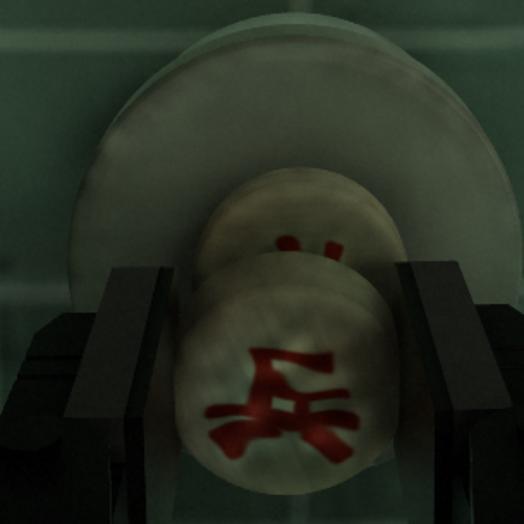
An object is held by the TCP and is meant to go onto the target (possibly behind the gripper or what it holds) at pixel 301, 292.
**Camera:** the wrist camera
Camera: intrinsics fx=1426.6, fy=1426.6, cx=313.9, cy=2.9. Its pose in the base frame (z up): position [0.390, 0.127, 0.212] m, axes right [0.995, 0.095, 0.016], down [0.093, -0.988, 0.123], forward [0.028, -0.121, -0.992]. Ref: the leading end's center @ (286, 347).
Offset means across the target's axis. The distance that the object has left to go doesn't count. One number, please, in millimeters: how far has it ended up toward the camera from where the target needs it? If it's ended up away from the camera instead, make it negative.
-4.5 mm
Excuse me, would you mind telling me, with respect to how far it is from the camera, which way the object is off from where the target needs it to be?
Too far from the camera
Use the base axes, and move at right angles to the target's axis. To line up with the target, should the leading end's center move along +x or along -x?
+x
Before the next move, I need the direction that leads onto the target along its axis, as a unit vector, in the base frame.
[0.00, 0.00, -1.00]
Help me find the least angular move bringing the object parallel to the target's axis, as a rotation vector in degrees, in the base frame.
[-11, -2, 0]
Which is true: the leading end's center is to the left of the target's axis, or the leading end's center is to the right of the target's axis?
Left
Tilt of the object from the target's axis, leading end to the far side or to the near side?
Near side
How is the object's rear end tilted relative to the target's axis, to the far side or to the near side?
Far side
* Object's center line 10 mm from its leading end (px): (287, 399)
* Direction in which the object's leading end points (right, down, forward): [-0.03, -0.31, 0.95]
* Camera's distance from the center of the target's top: 16.5 cm
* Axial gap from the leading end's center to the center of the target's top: 5.2 mm
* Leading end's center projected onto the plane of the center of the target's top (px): (286, 331)
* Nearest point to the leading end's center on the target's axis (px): (301, 308)
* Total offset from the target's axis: 4.8 mm
